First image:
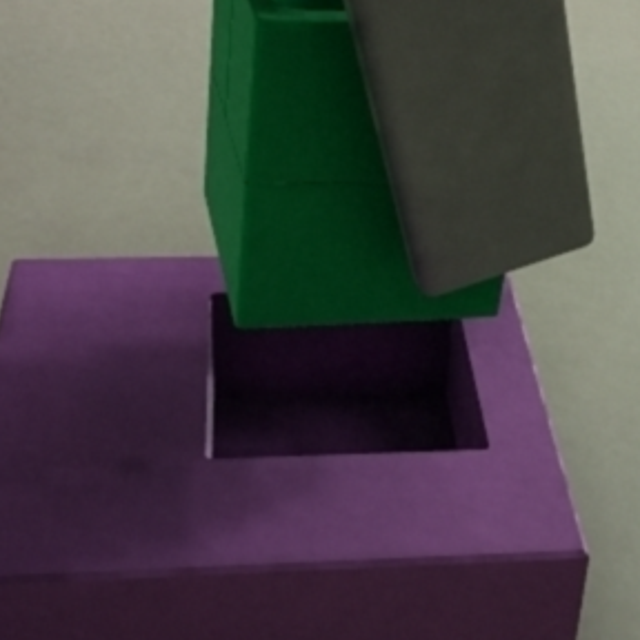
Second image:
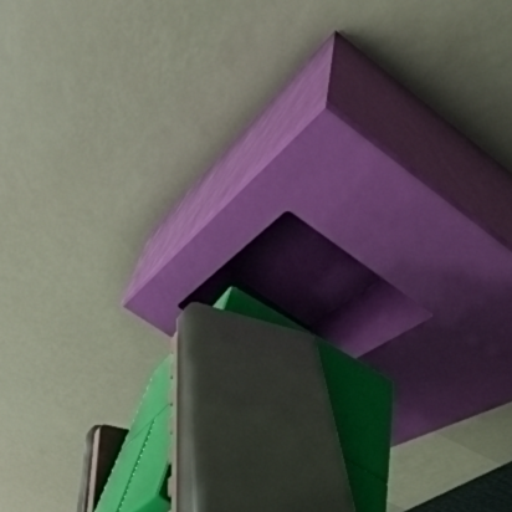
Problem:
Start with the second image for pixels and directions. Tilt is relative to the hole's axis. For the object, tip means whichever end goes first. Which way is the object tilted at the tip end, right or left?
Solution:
Right
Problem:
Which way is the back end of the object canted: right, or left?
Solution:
It's canted left.
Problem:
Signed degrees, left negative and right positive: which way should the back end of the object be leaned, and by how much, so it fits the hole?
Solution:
+4°
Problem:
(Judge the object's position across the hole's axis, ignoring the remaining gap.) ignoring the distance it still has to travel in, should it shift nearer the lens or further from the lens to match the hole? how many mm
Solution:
nearer the lens, 4.9 mm
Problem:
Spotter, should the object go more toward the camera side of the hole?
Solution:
Yes
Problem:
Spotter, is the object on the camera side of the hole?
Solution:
No
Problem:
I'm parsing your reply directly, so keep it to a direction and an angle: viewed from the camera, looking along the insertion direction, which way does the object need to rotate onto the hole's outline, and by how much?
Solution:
clockwise 8°
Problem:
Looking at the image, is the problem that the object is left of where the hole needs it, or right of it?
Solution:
It's left of it.
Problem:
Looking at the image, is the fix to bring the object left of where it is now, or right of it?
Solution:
The fix is to bring it right.
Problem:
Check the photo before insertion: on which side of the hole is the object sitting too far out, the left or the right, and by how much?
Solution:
The left, 4.1 mm
